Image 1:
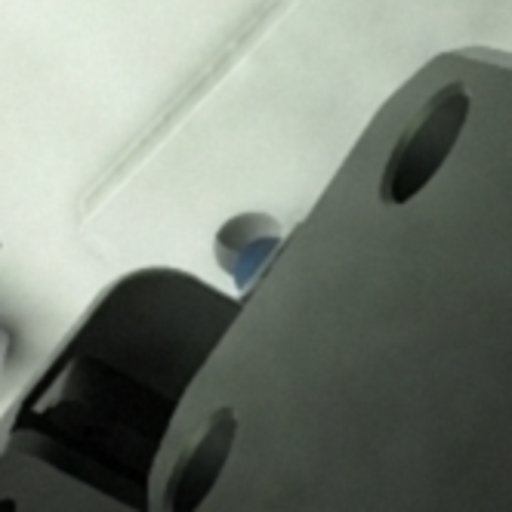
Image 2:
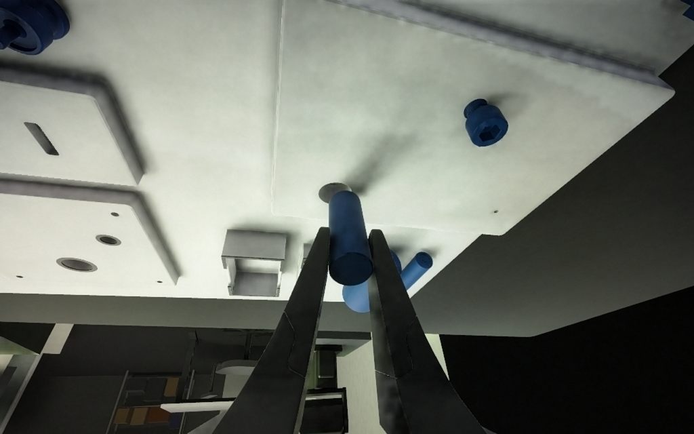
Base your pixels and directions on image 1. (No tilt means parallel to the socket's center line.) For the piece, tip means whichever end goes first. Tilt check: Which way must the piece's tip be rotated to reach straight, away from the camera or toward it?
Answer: The tip must be rotated 18° toward the camera.

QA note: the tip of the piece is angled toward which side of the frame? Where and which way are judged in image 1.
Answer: Left

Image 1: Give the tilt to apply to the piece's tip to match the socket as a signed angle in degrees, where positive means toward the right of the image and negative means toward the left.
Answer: +14°

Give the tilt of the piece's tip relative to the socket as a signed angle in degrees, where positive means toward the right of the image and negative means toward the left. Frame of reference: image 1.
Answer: -14°

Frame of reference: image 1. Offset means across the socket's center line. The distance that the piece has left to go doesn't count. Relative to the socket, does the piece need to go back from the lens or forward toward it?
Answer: Forward toward the lens, 4.0 mm.

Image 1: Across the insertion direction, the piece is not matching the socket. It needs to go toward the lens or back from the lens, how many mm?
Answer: Toward the lens, 4.0 mm.

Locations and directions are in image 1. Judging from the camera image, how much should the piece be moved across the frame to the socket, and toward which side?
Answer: 2.5 mm toward the left

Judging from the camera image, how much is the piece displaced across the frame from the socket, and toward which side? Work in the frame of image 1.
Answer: 2.5 mm toward the right
